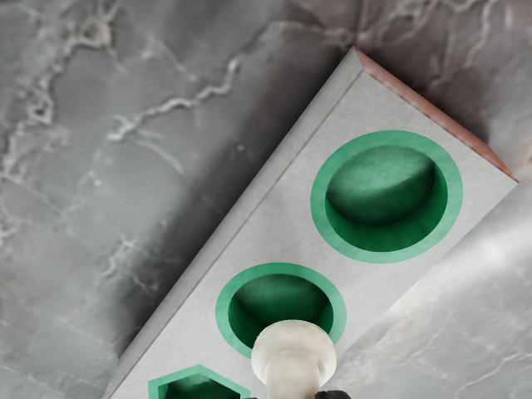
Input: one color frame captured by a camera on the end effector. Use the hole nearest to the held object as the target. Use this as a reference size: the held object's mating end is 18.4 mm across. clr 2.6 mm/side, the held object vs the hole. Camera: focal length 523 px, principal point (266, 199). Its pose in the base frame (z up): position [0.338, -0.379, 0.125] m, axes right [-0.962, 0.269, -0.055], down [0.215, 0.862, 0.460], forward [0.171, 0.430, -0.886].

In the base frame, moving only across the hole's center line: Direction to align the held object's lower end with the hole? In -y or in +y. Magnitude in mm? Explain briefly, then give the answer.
Move right ≈ -3.1 mm, along [-0.96, 0.27, 0.00]
Move away from the camera ≈ -5.6 mm, along [0.27, 0.96, 0.00]
y: -3.1 × 0.27 + -5.6 × 0.96 = -6.2 mm
Final answer: -y, 6.2 mm

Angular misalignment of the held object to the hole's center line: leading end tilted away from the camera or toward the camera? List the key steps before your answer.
If it were straight, the held object would be seen about 43° from end-on
It's seen about 47° from end-on
Its tail end leans 47 - 43 = 4° away from the camera, so its leading end points toward the camera
Final answer: Toward

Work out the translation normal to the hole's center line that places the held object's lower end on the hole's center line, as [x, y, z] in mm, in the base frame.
[1.5, -6.2, 0.0]

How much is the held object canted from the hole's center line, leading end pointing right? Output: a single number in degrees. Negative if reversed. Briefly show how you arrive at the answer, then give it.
Leading end at (293, 346)
10 mm back along its center line: (293, 383)
If it were straight, that would be at (293, 380)
The difference has a component of 0.5 px right
At about 4.85 px/mm, that's 0.5 / 4.85 = 0.1 mm
Its tail end leans asin(0.1 / 10) = 1° that way, so its leading end points left
Final answer: -1

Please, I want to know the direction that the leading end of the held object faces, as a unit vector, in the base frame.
[-0.01, -0.07, -1.00]

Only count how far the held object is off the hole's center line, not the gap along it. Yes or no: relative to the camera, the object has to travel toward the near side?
Yes

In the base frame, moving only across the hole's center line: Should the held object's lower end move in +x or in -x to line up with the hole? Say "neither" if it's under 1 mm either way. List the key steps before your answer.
Move right ≈ -3.1 mm, along [-0.96, 0.27, 0.00]
Move away from the camera ≈ -5.6 mm, along [0.27, 0.96, 0.00]
x: -3.1 × -0.96 + -5.6 × 0.27 = 1.5 mm
Final answer: +x

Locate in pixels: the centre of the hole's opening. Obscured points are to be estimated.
(280, 317)

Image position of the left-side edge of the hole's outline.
(227, 315)

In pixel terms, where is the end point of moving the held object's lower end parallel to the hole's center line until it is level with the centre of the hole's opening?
(293, 336)
